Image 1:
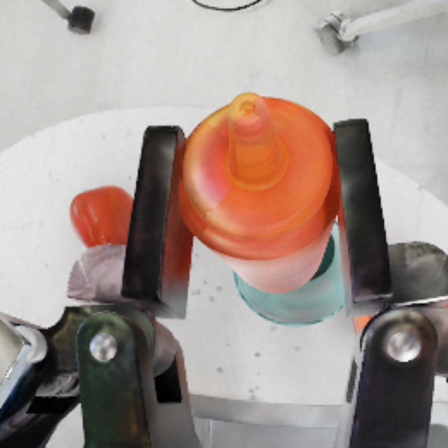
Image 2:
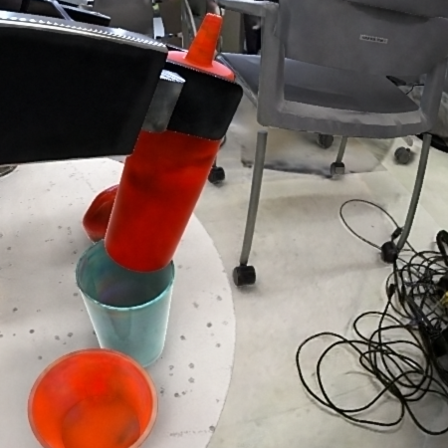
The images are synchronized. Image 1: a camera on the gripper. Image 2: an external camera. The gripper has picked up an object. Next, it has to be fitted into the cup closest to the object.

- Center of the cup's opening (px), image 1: (296, 269)
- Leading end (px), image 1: (276, 248)
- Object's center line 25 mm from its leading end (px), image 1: (275, 240)
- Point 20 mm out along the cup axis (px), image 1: (295, 277)
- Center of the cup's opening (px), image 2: (124, 269)
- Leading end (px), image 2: (138, 247)
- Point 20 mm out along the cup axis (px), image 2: (122, 238)
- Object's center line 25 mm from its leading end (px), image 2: (149, 206)
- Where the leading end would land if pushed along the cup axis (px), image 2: (139, 255)
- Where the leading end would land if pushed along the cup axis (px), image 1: (277, 246)
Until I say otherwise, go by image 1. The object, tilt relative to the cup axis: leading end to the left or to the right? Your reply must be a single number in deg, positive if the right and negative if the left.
-3
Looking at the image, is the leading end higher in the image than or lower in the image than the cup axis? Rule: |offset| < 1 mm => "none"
Higher
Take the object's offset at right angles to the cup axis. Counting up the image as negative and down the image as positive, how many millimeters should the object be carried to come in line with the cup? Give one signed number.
+8.8 mm
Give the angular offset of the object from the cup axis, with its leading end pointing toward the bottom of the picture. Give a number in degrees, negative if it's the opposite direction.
12
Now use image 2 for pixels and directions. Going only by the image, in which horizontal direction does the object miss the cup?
Rightward
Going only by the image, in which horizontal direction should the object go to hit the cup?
Leftward
